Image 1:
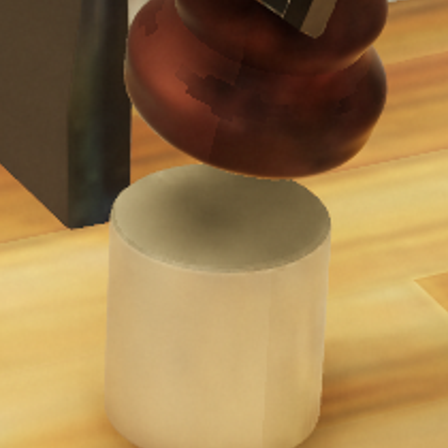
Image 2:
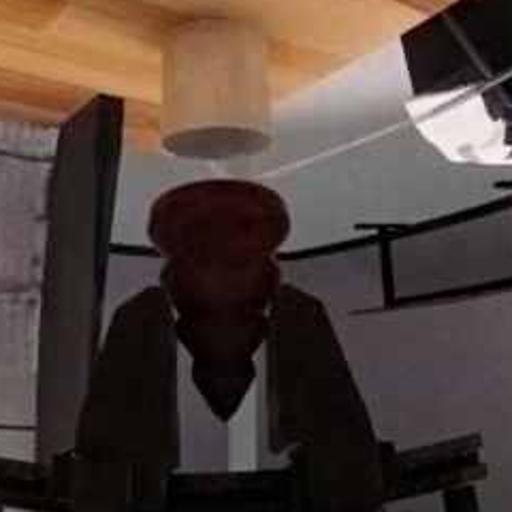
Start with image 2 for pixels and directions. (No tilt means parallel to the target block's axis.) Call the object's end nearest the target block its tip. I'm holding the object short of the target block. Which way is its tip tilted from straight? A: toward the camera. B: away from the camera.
B

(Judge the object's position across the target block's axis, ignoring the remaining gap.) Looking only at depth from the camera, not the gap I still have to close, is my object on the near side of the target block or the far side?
It's on the near side.

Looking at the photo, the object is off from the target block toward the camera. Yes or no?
Yes

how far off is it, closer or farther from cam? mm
closer, 2.3 mm
